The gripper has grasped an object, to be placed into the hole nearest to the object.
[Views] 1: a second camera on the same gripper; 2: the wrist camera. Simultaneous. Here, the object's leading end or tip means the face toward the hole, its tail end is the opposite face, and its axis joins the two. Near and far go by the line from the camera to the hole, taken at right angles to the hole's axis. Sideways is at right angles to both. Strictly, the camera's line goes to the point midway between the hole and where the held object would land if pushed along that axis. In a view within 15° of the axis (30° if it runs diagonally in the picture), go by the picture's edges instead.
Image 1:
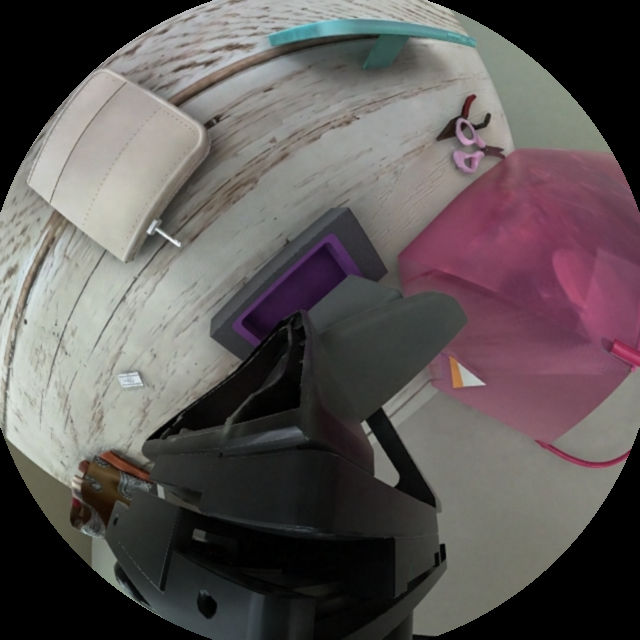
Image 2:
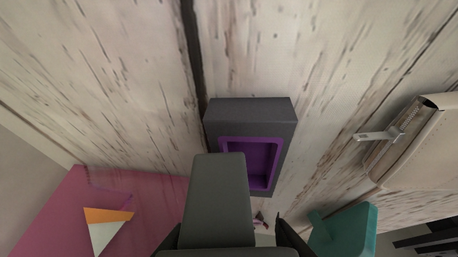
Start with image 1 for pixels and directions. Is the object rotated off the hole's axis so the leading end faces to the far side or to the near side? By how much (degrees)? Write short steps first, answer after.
Leading end at (325, 326)
50 mm back along its center line: (361, 363)
If it were straight, that would be at (366, 370)
The difference has a component of 8.6 px to the near side
At about 1.34 px/mm, that's 8.6 / 1.34 = 6.4 mm
Its tail end leans asin(6.4 / 50) = 7° that way, so its leading end points to the far side
Answer: 7 degrees to the far side

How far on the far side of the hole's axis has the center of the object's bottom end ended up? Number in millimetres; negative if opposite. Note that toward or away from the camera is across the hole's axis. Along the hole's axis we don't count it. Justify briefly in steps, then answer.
Image 1: leading end at (325, 326), hole at (302, 301)
Image 2: leading end at (223, 175), hole at (248, 169)
Let g be the gap along the axis, d the offset away from image 1's camera, and s the offset to the right in image 1
s ≈ 0.2 mm
In image 1 it looks 22.3 mm out along the axis: 0.46 g + 0.89 d = 22.3
In image 2 it looks 5.8 mm out along the axis: 0.87 g - 0.01 d + 0.5 s = 5.8
Solving: g = 6.8 mm, d = 21.5 mm
Answer: 21.5

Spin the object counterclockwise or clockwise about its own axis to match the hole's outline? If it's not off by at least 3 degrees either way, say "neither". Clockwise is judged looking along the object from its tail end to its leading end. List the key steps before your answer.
Across its leading end, its midline runs from (286, 361) to (364, 292)
Matched to the hole, that would run from (287, 362) to (363, 291)
So it's rolled about 2° clockwise
Answer: neither
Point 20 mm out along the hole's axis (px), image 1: (313, 314)
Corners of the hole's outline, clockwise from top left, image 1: (239, 323), (328, 240), (359, 283), (280, 357)
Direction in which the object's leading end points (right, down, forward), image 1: [-0.31, -0.32, 0.90]
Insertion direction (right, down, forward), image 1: [-0.38, -0.41, 0.83]
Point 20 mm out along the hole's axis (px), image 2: (248, 193)
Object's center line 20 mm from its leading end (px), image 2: (222, 200)
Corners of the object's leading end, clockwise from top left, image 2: (194, 152), (243, 150), (242, 190), (209, 192)
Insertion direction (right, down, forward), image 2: [0.11, -0.70, 0.71]
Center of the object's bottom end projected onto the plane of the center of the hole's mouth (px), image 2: (224, 168)
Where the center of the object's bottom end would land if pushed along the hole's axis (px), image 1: (322, 322)
